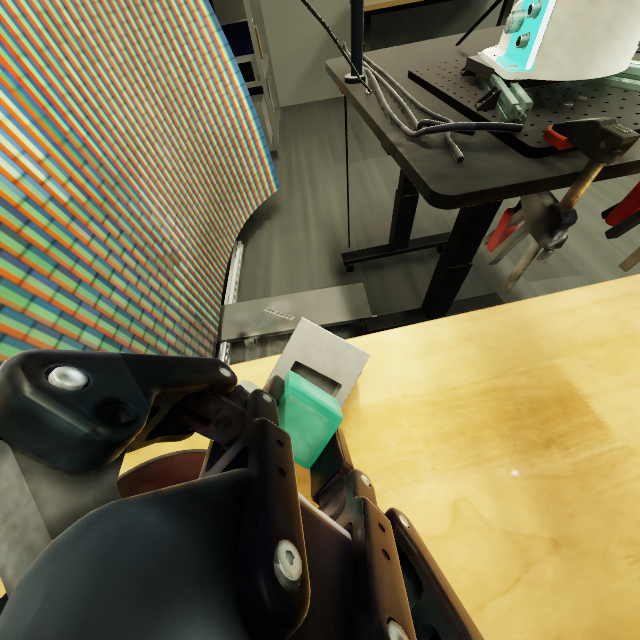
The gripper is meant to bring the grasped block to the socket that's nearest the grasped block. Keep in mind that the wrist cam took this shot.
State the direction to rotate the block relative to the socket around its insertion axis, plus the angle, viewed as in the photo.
counterclockwise, 6°
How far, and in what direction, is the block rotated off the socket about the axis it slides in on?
6 degrees clockwise
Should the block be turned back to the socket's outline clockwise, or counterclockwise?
counterclockwise
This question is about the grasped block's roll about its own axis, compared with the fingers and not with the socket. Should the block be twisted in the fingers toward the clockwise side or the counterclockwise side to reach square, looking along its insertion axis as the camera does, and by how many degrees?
the clockwise side, 8 degrees
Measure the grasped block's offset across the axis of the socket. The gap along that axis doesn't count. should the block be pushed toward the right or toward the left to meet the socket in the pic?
toward the right
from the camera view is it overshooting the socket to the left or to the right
to the left
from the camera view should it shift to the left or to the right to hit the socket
to the right
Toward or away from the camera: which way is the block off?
Toward the camera
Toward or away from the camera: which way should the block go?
Away from the camera
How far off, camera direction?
1 mm too close to the camera.
